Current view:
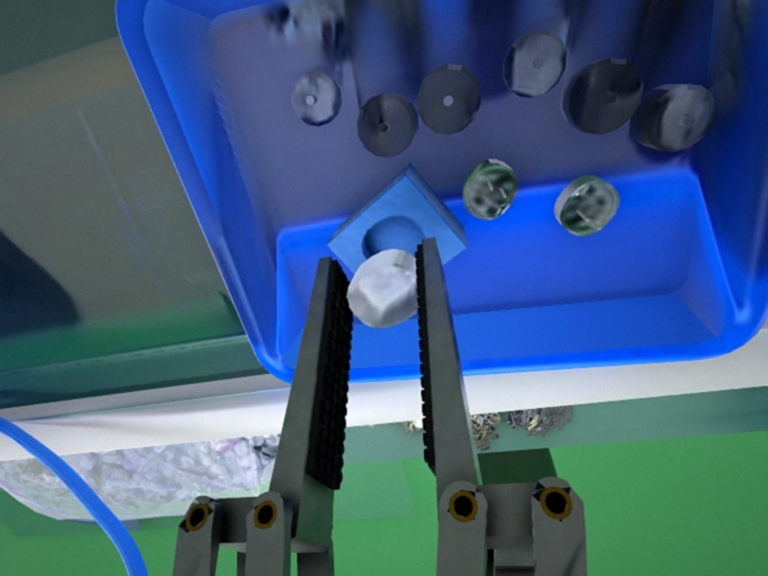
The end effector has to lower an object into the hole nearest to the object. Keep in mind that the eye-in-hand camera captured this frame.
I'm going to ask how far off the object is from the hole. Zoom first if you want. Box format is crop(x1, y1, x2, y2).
crop(330, 210, 490, 370)
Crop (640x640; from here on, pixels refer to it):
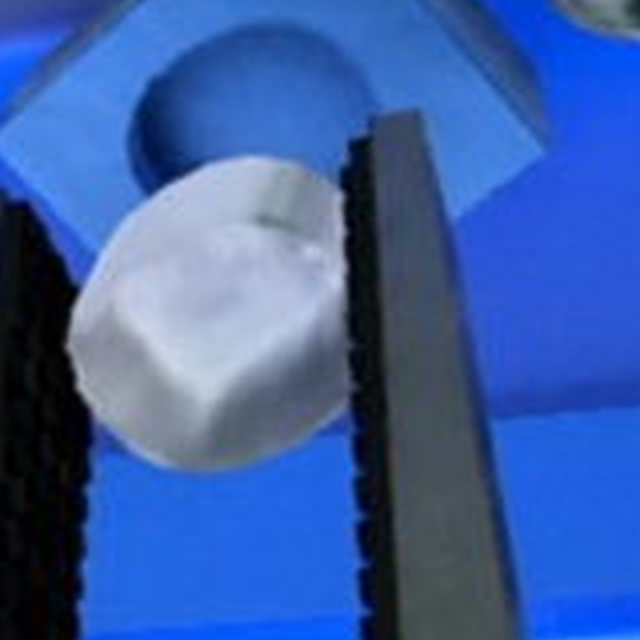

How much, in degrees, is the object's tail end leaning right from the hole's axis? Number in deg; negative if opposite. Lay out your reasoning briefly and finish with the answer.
Leading end at (238, 282)
10 mm back along its center line: (225, 327)
If it were straight, that would be at (226, 327)
The difference has a component of 1.6 px left
At about 10.89 px/mm, that's 1.6 / 10.89 = 0.1 mm
Its tail end leans asin(0.1 / 10) = 1° that way, so its leading end points right
Answer: -1

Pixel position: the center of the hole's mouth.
(252, 139)

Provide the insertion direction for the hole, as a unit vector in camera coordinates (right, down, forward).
[0.12, -0.43, 0.90]

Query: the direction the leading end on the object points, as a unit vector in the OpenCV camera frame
[0.13, -0.43, 0.89]

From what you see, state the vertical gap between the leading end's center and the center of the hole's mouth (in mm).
37.7
